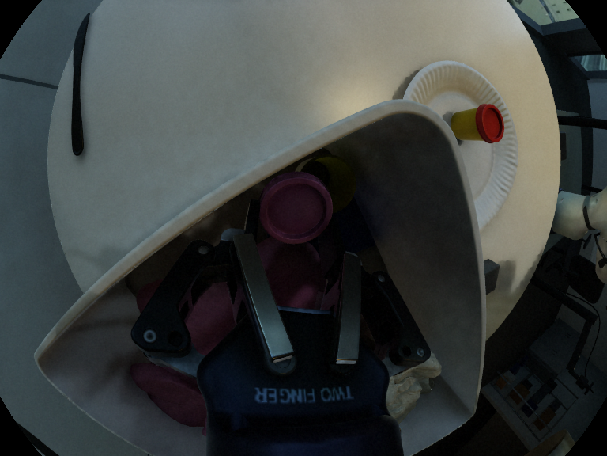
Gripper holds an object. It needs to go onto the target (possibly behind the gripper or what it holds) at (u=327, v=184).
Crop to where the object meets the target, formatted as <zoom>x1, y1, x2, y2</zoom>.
<zoom>210, 100, 410, 300</zoom>
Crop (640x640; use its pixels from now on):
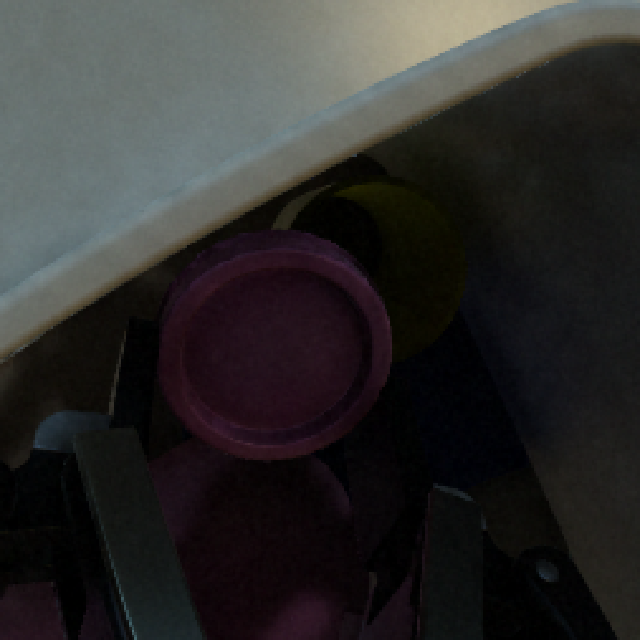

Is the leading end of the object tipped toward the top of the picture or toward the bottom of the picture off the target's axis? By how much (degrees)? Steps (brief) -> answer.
Leading end at (271, 342)
10 mm back along its center line: (277, 363)
If it were straight, that would be at (277, 353)
The difference has a component of 10.0 px toward the bottom of the picture
At about 4.96 px/mm, that's 10.0 / 4.96 = 2.0 mm
Its tail end leans asin(2.0 / 10) = 12° that way, so its leading end points toward the top of the picture
So: Up, 12°

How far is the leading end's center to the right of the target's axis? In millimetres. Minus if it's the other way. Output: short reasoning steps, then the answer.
Leading end at (271, 342), target at (375, 272)
Gap along the axis ≈ 14.9 mm
Pushed straight on, it lands at (262, 328)
Its miss has a component of 113.0 px to the left
Scale that way ≈ 4.32 px/mm
Offset = 113.0 / 4.32 = 26.2 mm
So: -26.2

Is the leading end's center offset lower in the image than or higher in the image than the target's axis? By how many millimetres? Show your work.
Leading end at (271, 342), target at (375, 272)
Gap along the axis ≈ 14.9 mm
Pushed straight on, it lands at (262, 328)
Its miss has a component of 54.0 px toward the bottom of the picture
Scale that way ≈ 4.33 px/mm
Offset = 54.0 / 4.33 = 12.5 mm
So: Lower, 12.5 mm

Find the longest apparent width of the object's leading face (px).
236 px

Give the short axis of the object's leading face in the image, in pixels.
211 px

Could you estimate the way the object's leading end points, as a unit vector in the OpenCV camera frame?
[-0.16, -0.48, 0.86]

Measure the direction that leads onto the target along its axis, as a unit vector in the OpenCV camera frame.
[-0.16, -0.30, 0.94]

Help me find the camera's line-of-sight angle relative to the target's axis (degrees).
17°
